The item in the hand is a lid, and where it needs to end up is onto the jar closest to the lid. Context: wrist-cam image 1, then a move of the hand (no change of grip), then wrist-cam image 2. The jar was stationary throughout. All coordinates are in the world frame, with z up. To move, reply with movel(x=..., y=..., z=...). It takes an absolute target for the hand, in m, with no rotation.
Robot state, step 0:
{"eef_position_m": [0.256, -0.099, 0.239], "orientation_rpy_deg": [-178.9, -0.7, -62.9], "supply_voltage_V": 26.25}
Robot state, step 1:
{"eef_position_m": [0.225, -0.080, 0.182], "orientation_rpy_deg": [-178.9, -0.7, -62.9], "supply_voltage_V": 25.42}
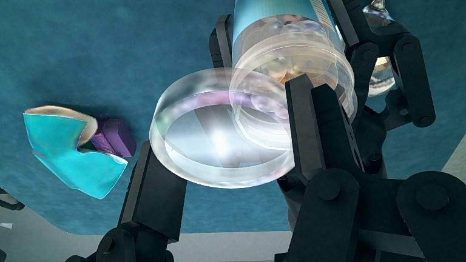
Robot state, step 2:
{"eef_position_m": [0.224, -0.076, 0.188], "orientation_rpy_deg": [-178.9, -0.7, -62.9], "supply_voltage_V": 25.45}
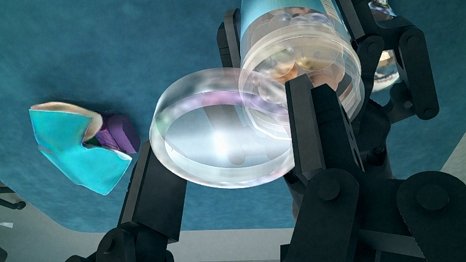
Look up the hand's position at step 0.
[0.256, -0.099, 0.239]
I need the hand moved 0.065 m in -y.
movel(x=0.224, y=-0.141, z=0.188)
